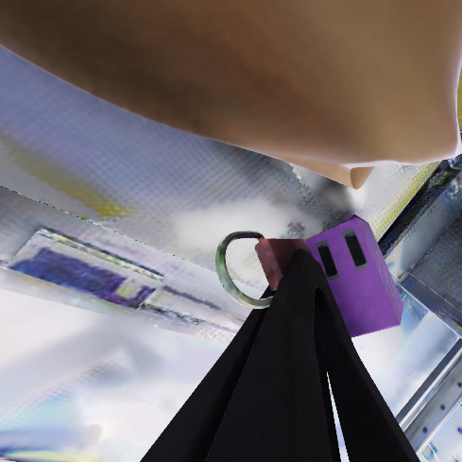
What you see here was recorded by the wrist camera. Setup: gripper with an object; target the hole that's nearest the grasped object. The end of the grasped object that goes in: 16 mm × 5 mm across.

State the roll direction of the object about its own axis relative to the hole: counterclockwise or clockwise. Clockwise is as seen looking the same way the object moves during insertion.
Counterclockwise

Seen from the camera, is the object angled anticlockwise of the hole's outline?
Yes

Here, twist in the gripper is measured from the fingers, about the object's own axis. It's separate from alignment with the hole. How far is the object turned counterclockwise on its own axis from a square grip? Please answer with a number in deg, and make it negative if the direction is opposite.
7

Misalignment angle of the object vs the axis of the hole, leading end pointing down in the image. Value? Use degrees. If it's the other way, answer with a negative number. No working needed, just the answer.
-1

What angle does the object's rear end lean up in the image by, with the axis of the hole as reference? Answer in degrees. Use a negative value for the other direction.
-1

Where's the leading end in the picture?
[308, 256]

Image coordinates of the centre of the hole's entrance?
[327, 259]

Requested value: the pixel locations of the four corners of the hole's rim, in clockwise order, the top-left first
[317, 246], [326, 242], [337, 273], [327, 277]

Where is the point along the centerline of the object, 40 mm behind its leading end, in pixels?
[239, 269]

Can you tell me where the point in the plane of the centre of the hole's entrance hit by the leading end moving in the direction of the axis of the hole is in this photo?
[326, 254]

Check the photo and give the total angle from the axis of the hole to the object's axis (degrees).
1 degree
